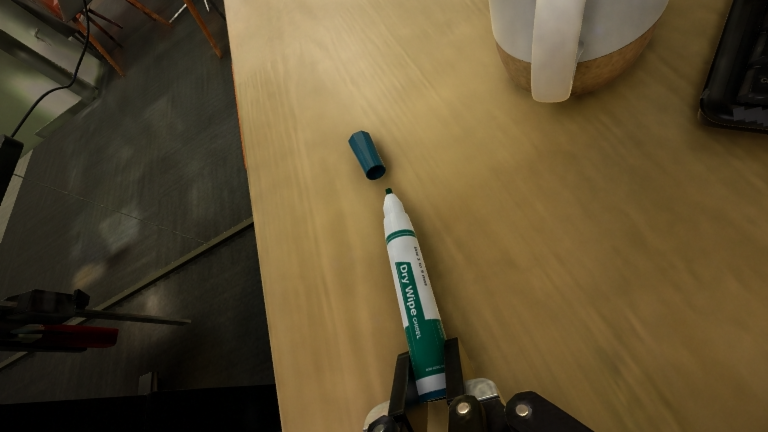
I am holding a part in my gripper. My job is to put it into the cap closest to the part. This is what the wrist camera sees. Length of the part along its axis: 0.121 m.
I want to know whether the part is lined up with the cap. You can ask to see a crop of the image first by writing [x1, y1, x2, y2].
[340, 130, 440, 230]
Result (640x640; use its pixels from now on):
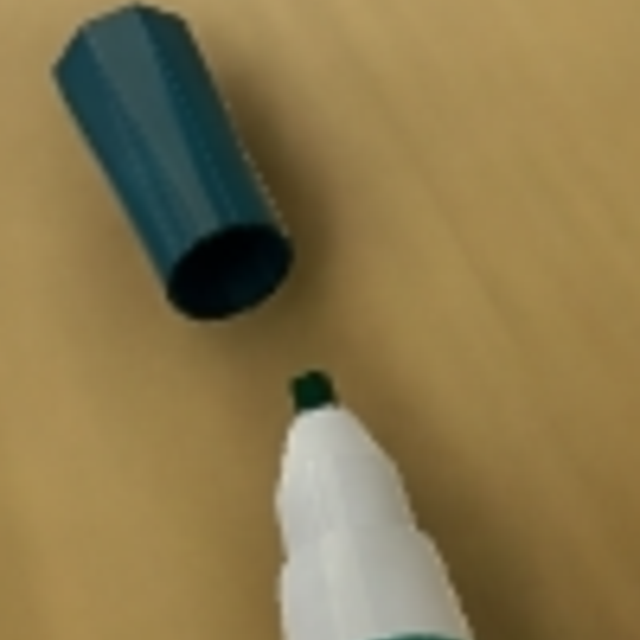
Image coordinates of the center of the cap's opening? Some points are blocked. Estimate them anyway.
[230, 272]
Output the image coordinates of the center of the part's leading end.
[310, 372]
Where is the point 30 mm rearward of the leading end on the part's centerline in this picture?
[373, 621]
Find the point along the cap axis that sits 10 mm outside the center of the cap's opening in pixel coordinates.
[264, 339]
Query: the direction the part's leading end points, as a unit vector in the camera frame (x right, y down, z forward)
[-0.19, -0.81, 0.55]
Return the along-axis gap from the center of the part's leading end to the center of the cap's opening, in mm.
18.2 mm
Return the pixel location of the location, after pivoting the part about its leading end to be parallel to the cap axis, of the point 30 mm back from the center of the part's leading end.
[431, 604]
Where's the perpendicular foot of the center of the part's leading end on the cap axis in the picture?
[293, 396]
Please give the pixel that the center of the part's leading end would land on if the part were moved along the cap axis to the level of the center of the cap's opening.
[246, 248]
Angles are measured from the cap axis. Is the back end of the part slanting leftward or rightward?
It slants leftward.
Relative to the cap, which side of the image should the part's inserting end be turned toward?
Left
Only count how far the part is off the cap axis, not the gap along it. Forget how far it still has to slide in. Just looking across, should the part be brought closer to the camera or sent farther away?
farther away
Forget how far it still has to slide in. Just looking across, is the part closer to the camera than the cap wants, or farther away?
closer
